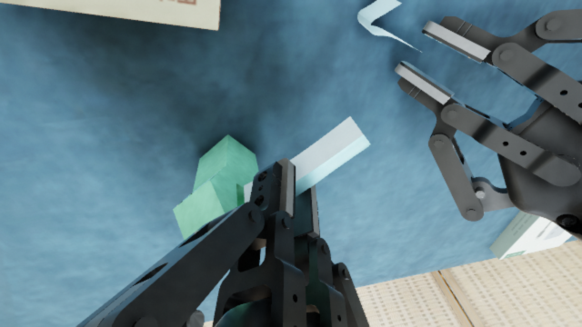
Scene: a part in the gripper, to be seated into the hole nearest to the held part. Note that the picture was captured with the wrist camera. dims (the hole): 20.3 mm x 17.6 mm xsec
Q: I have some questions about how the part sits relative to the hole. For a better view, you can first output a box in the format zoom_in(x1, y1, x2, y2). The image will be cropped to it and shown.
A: zoom_in(200, 120, 360, 280)
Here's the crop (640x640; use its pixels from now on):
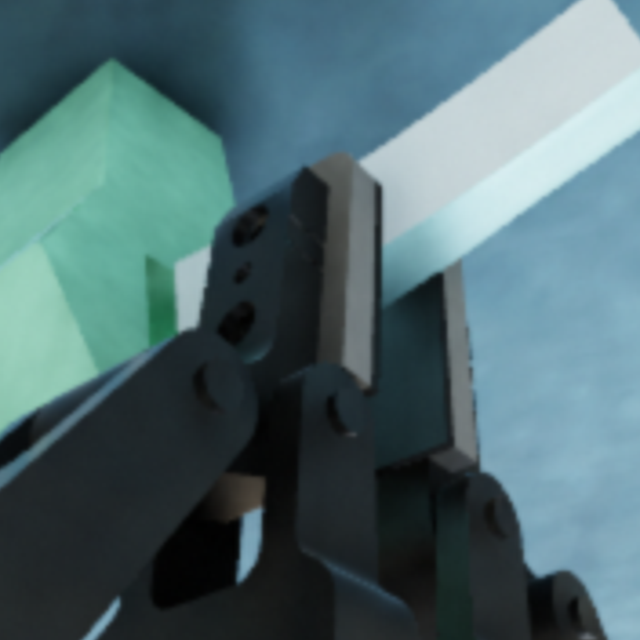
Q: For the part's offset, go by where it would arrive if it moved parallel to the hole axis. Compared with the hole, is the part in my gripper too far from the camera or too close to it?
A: It's too close to the camera.
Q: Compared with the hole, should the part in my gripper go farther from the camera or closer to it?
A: It should go farther from the camera.
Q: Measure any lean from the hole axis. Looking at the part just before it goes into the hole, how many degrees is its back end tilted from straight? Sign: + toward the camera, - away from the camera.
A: -2°
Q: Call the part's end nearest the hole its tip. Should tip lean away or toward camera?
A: away
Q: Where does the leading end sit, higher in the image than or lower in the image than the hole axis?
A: lower
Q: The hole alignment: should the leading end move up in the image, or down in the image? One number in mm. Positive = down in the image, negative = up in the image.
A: -3.2
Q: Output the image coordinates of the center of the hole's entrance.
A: (188, 325)
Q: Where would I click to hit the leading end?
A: (214, 332)
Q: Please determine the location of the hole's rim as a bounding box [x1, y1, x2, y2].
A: [144, 253, 234, 398]
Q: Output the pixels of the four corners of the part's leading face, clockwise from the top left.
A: (175, 263), (246, 312), (256, 403), (178, 355)
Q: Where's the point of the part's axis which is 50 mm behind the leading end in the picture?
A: (476, 144)
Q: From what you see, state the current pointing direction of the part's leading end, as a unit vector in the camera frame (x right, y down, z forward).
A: [-0.77, 0.57, 0.29]
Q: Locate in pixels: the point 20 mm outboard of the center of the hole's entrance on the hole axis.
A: (283, 257)
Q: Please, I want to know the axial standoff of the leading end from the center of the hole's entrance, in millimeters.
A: 4.2 mm
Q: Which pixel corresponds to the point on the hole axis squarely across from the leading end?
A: (208, 311)
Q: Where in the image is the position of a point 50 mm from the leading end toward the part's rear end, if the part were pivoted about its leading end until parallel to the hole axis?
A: (475, 147)
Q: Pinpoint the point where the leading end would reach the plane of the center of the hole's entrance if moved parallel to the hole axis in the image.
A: (195, 346)
